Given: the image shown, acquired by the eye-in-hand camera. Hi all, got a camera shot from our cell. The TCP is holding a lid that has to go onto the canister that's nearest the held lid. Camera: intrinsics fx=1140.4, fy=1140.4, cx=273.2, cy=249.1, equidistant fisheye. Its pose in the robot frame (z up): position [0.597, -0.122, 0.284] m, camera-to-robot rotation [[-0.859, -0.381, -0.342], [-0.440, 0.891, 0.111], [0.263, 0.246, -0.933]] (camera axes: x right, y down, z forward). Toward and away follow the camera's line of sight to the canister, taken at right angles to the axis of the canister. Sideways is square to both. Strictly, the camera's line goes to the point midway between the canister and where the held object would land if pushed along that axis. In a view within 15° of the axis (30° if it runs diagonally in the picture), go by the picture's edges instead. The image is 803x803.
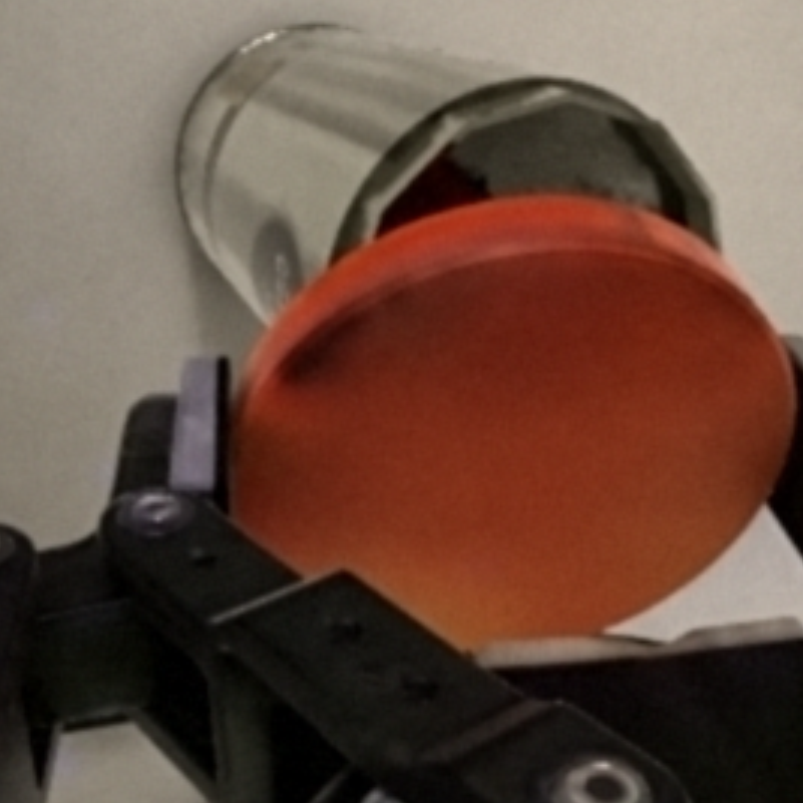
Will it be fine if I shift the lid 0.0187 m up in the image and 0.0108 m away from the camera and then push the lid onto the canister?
Not yet. Tilt the lid's back end 23 degrees up in the image, pivoting on its leading end. Then make that move, and push it straight on.
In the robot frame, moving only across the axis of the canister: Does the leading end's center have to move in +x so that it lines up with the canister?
no
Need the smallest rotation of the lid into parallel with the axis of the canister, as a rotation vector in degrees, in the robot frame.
[23, -3, 0]
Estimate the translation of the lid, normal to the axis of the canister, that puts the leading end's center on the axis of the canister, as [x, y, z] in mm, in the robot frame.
[-13.9, -16.5, 0.0]
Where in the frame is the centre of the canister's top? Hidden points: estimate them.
(554,310)
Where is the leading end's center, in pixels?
(507,434)
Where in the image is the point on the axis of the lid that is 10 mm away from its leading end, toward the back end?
(521,486)
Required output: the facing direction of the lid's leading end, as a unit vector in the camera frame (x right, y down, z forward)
[-0.03, -0.56, 0.83]
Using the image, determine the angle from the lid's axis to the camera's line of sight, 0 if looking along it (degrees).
45
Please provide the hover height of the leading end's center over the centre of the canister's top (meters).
0.0245
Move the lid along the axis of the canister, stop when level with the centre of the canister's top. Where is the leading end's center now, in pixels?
(437,373)
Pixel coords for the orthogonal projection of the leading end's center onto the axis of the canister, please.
(636,361)
